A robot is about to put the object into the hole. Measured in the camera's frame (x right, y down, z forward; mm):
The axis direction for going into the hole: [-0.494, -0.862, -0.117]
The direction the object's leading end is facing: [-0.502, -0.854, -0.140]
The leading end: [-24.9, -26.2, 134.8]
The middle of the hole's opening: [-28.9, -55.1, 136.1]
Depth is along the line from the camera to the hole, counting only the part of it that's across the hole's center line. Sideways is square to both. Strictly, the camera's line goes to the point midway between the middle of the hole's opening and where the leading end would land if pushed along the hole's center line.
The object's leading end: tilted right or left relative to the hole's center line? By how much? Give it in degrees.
Left, 0.6°
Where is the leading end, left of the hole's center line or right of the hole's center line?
Left
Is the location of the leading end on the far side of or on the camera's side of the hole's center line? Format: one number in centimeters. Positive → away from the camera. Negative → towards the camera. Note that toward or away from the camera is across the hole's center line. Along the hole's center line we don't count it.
-0.43
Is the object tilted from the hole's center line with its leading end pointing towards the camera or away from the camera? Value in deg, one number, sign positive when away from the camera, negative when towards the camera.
-1.3
